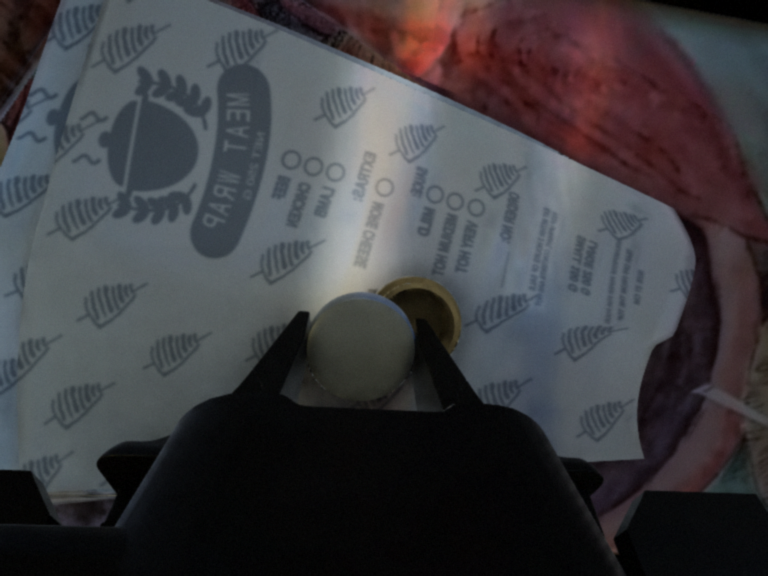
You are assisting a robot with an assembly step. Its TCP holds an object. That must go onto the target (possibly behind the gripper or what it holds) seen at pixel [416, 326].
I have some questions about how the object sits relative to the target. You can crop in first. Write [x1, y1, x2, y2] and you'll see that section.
[220, 190, 600, 570]
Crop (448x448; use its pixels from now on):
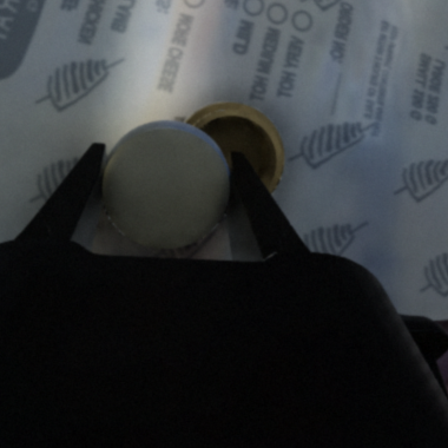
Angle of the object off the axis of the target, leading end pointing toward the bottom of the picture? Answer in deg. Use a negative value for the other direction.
-11
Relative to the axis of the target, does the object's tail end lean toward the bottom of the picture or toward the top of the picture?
down
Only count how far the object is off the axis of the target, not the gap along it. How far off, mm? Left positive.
21.1 mm
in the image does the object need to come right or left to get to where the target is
right
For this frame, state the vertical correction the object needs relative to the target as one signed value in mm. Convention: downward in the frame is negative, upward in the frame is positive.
+5.4 mm
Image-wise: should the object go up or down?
Up
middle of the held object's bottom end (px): (166, 180)
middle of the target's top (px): (231, 161)
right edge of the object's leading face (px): (228, 180)
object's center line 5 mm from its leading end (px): (166, 186)
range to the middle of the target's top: 16.4 cm
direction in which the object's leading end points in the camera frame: [-0.06, -0.23, 0.97]
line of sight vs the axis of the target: 10°
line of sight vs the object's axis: 20°
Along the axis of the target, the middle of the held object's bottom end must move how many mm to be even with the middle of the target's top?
Hard to tell when looking along the axis: roughly 0 to 17 mm. A look from the side would settle it.
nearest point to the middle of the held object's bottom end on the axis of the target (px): (233, 163)
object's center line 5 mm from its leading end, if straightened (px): (166, 183)
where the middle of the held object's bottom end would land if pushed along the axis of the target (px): (166, 177)
